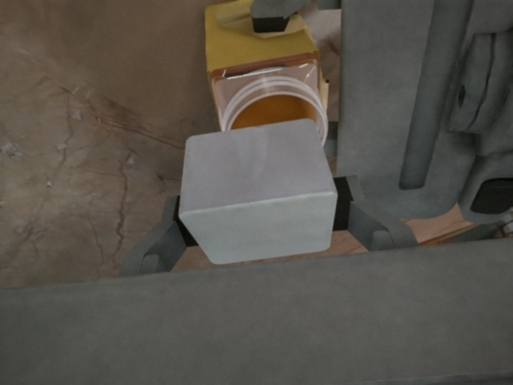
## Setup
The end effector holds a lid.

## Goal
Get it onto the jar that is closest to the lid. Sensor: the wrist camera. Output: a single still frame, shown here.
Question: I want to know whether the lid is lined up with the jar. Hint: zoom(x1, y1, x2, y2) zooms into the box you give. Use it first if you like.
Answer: zoom(140, 10, 390, 260)
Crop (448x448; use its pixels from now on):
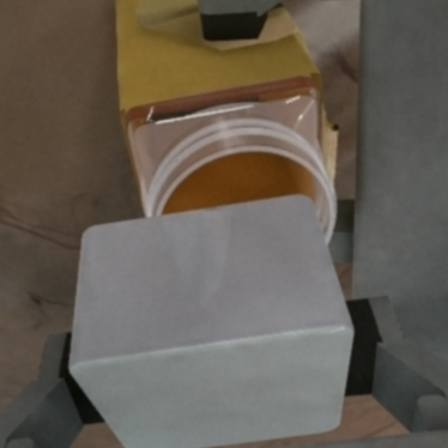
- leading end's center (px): [209, 276]
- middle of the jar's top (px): [245, 232]
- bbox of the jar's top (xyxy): [153, 147, 335, 302]
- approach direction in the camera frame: [-0.12, -0.68, 0.73]
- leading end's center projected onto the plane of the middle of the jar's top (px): [203, 248]

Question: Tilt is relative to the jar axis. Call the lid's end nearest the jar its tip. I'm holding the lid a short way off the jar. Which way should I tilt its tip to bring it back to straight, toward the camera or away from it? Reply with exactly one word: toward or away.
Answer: away

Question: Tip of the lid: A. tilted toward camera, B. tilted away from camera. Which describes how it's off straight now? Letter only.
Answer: A

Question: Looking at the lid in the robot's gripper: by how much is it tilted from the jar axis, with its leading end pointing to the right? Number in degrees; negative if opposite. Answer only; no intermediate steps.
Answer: 5

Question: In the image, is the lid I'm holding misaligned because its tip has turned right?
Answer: Yes

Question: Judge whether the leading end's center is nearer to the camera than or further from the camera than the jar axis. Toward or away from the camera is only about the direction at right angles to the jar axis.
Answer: further

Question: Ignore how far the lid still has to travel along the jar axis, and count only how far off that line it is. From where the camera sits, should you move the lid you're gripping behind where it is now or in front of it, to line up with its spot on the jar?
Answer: In front
